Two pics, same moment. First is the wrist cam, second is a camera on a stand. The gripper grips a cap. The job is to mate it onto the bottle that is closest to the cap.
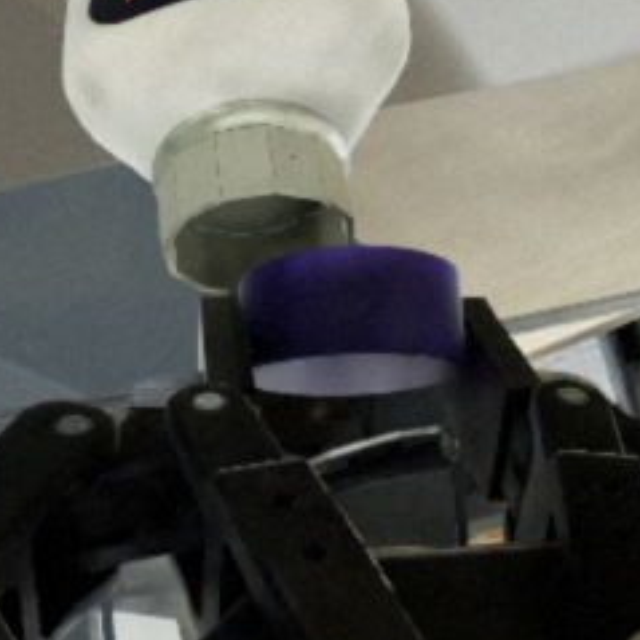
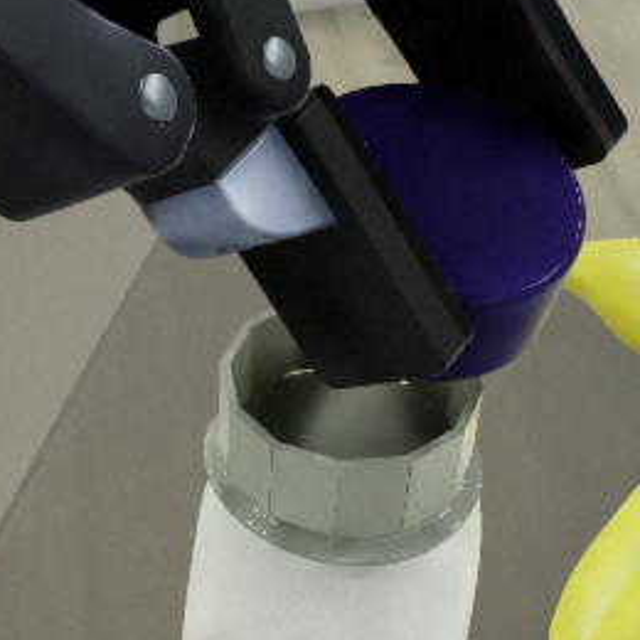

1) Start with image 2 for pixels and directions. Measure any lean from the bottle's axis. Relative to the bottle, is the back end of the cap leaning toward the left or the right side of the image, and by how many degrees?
Toward the right side, 11 degrees

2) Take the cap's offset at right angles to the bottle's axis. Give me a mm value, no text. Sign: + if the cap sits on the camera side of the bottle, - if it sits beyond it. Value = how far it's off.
-14.1

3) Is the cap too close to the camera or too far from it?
Too far

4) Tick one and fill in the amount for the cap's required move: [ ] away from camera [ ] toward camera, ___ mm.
Toward camera, 14.1 mm

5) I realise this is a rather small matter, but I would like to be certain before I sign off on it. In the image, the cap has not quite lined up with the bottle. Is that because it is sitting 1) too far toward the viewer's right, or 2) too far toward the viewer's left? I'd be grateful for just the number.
1

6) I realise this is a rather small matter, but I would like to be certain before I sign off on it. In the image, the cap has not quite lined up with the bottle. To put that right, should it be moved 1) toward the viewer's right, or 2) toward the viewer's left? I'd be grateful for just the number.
2

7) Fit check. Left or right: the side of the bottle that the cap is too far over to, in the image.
Right

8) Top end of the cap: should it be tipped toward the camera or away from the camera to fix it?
away

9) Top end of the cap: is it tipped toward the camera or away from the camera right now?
toward
